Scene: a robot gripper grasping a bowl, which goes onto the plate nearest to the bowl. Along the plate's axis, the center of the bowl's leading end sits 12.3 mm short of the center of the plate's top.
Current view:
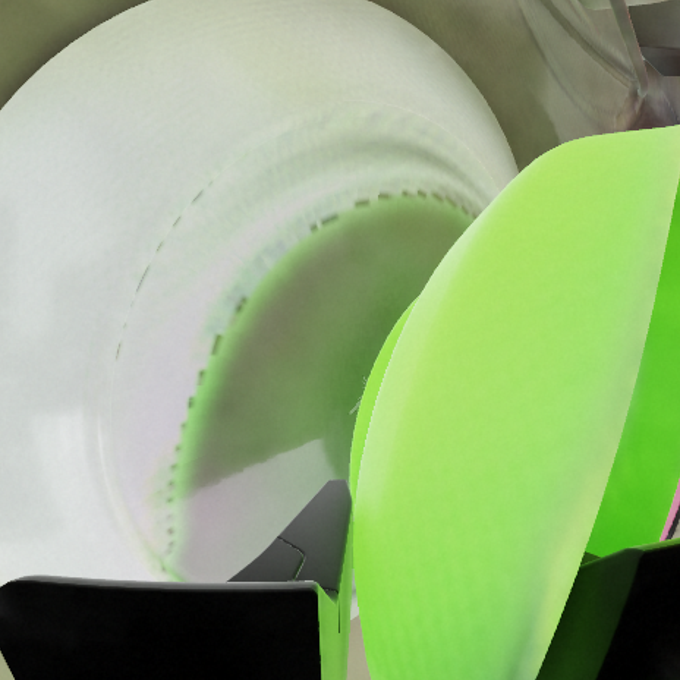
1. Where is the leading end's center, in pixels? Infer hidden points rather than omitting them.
(451, 425)
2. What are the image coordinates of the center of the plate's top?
(379, 392)
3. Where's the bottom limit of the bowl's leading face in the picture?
(400, 565)
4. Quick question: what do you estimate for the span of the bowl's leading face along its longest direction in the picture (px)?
303 px
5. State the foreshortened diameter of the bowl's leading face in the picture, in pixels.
153 px
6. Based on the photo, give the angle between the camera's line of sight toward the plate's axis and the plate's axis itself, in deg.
48.3 deg
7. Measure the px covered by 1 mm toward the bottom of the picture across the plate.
3.7
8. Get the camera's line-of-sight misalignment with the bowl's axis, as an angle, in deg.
61.2 deg
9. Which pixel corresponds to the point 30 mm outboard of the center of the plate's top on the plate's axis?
(466, 432)
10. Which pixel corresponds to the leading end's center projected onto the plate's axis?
(412, 407)
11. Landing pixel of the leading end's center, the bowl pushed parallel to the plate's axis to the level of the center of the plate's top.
(420, 411)
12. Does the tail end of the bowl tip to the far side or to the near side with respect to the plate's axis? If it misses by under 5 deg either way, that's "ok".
ok
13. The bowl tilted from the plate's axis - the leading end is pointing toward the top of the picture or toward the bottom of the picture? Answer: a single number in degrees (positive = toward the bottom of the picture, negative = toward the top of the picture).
6.6
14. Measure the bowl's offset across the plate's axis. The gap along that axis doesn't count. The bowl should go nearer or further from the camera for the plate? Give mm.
Nearer, 20.1 mm.
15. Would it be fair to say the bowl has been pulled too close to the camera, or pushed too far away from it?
pushed
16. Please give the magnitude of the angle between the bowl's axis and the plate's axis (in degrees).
7.6 deg
